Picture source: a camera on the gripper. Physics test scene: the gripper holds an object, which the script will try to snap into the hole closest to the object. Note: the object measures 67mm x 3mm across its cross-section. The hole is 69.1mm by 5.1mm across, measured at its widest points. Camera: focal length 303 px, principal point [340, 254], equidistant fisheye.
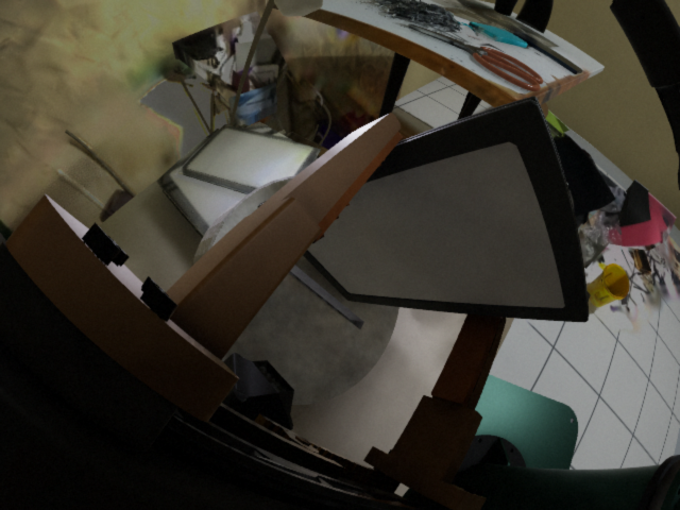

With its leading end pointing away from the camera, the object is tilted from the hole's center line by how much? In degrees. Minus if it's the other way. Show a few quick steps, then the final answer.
If it were straight, the object would be seen about 30° from end-on
It's seen about 31° from end-on
Its back end leans 31 - 30 = 1° away from the camera, so its leading end points toward the camera
Answer: -1

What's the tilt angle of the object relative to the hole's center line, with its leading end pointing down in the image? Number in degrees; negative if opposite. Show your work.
Leading end at [307, 255]
50 mm back along its center line: [381, 250]
If it were straight, that would be at [380, 250]
The difference has a component of 0.7 px down in the image
At about 2.9 px/mm, that's 0.7 / 2.9 = 0.2 mm
Its back end leans asin(0.2 / 50) = 0° that way
Answer: 0

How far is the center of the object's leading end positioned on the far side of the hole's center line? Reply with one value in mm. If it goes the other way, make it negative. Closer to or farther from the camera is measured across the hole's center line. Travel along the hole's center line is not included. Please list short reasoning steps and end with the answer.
Leading end at [307, 255], hole at [320, 292]
Gap along the axis ≈ 5.0 mm
Pushed straight in, it lands at [302, 256]
Its miss has a component of 19.5 px toward the camera
Scale that way ≈ 1.72 px/mm
Offset = 19.5 / 1.72 = 11.3 mm
Answer: -11.3

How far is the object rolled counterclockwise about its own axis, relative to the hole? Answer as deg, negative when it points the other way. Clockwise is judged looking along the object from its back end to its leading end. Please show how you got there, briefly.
Across its leading end, its midline runs from [258, 205] to [348, 298]
Matched to the hole, that would run from [255, 209] to [351, 294]
So it's rolled about 4° clockwise
Answer: -4

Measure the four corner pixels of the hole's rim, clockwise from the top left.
[273, 245], [364, 322], [360, 329], [266, 254]

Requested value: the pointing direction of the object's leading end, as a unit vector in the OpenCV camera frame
[-0.60, 0.04, 0.80]

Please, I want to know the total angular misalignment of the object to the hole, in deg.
1
